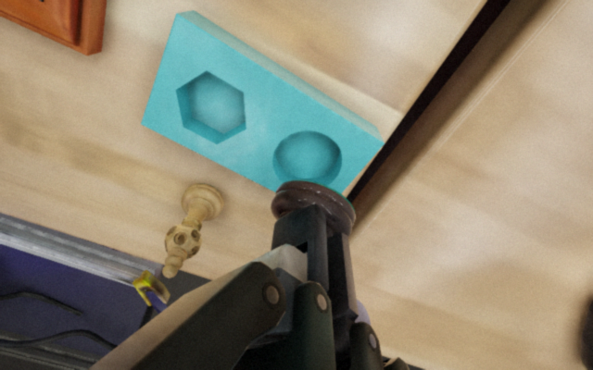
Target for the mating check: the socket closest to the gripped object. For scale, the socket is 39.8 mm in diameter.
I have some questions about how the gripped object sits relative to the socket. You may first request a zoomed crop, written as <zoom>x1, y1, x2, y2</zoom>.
<zoom>200, 70, 410, 280</zoom>
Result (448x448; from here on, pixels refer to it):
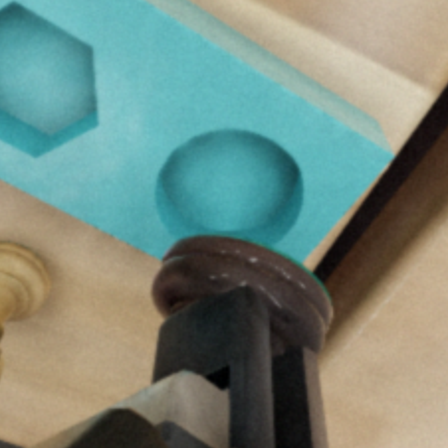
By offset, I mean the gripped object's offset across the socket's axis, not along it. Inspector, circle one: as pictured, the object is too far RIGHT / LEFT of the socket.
Right
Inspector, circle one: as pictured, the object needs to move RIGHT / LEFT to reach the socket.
Left
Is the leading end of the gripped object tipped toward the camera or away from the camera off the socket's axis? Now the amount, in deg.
toward, 22.8°
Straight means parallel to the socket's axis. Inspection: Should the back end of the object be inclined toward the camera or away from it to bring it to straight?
The back end should be inclined 22.8° toward the camera.
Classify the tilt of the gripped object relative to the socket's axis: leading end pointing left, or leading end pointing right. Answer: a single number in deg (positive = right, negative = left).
+21.0
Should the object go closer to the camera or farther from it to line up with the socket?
Farther
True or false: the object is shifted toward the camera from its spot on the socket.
True
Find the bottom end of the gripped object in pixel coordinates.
[248, 284]
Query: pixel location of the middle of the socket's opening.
[229, 197]
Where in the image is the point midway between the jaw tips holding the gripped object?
[236, 333]
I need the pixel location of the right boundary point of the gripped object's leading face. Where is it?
[334, 312]
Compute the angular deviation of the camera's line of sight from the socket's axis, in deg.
29.4°
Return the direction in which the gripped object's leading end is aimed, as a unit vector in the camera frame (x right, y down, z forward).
[0.38, -0.78, 0.50]
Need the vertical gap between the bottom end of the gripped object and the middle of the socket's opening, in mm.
43 mm
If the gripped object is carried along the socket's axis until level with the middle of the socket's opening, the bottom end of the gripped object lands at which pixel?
[245, 186]
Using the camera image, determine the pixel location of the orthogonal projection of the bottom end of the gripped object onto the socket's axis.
[227, 296]
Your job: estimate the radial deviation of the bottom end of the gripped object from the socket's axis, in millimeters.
5 mm
